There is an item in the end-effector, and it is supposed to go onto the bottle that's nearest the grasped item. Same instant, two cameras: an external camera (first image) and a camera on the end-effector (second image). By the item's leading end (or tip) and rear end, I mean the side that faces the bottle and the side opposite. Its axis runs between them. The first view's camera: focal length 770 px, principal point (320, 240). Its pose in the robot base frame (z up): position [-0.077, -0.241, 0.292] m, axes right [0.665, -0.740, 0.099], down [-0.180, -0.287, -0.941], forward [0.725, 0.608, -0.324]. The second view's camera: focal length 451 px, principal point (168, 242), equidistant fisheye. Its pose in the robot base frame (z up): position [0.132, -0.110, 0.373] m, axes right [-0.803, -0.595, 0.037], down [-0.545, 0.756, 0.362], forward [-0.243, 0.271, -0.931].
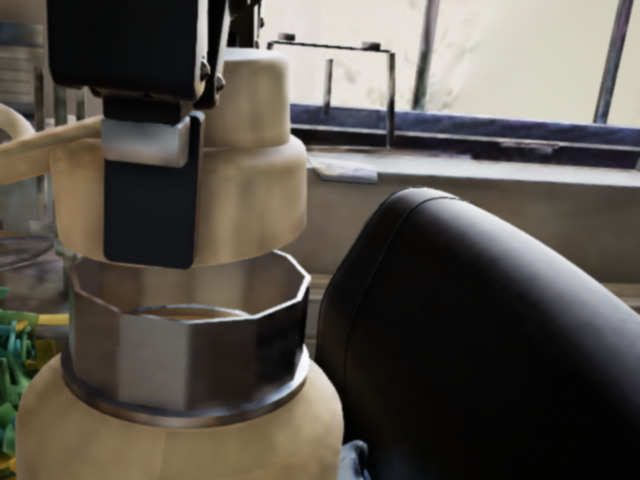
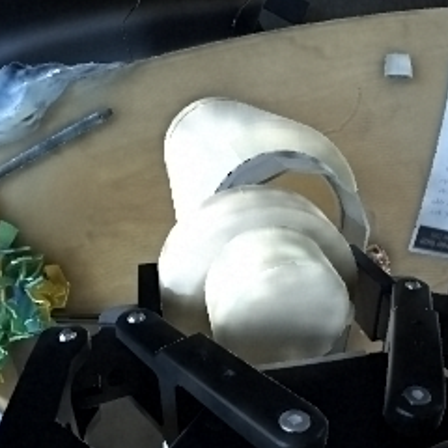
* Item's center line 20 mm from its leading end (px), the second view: (261, 299)
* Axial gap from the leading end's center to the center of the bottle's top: 6 mm
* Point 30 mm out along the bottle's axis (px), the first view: (197, 162)
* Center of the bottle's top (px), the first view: (192, 271)
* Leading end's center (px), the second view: (249, 270)
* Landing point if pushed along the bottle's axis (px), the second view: (247, 264)
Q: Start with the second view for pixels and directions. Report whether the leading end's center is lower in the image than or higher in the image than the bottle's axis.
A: Lower
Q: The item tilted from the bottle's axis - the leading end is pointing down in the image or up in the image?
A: Up
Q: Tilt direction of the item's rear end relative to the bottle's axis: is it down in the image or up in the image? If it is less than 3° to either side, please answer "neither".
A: Down
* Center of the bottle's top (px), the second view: (298, 246)
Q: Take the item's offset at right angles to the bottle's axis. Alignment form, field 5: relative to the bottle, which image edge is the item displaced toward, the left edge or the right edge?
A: Left edge
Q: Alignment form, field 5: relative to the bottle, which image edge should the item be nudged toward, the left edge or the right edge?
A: Right edge
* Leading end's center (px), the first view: (185, 225)
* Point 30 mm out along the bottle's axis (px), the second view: (324, 279)
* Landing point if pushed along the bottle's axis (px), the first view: (184, 243)
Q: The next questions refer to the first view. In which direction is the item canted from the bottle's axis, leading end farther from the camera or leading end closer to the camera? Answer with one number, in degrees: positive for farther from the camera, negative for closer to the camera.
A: -0.8
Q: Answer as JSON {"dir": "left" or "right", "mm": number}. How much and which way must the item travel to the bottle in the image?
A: {"dir": "right", "mm": 3}
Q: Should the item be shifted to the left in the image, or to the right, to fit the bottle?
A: It should be shifted to the right.
